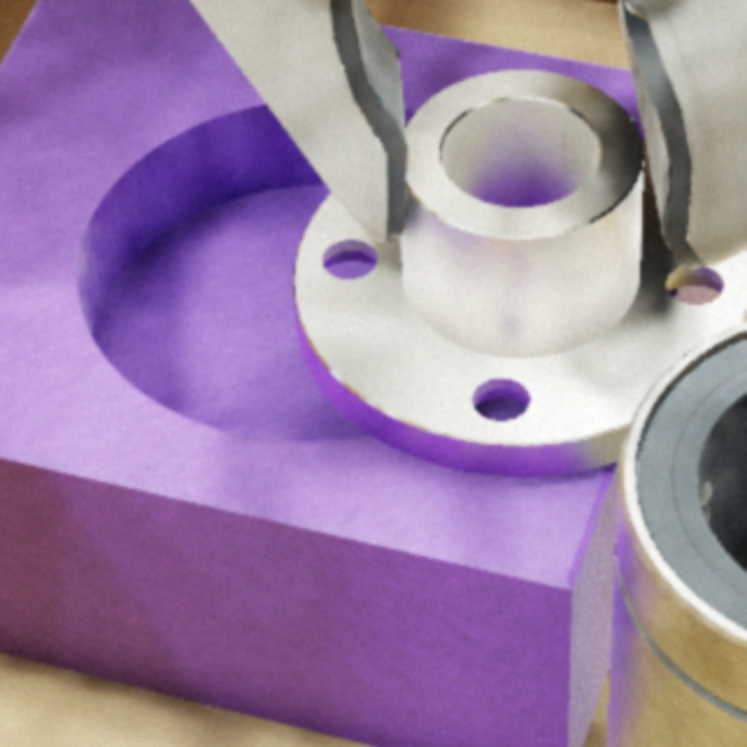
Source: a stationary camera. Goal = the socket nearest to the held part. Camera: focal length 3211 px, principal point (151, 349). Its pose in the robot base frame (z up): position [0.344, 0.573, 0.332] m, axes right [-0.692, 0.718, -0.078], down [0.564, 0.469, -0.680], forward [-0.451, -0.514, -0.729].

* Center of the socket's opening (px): (314, 261)
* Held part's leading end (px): (520, 306)
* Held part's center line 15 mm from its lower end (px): (520, 219)
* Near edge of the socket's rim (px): (313, 441)
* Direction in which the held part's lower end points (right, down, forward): [0.09, 0.68, 0.73]
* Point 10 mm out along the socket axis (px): (310, 204)
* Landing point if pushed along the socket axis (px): (520, 313)
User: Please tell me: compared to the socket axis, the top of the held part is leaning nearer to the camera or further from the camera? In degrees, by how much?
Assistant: 0 degrees
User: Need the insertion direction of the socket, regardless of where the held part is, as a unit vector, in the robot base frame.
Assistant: [0.00, 0.00, -1.00]
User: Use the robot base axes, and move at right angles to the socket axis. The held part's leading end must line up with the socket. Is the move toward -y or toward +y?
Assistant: -y
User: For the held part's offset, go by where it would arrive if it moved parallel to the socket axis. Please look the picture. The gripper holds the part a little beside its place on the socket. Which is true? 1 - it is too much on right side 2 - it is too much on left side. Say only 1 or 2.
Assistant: 1
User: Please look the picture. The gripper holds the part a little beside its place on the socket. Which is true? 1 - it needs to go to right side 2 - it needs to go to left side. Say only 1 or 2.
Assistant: 2
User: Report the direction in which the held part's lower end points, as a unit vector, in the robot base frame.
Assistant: [0.00, 0.01, -1.00]
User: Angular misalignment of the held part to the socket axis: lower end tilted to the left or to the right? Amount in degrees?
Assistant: Right, 1 degree
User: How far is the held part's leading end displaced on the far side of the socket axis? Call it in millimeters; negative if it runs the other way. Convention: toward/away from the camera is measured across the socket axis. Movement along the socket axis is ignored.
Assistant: -9.9
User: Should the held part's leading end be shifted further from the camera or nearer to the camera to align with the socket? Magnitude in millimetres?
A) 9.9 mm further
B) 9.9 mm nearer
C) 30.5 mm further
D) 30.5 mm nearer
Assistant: A
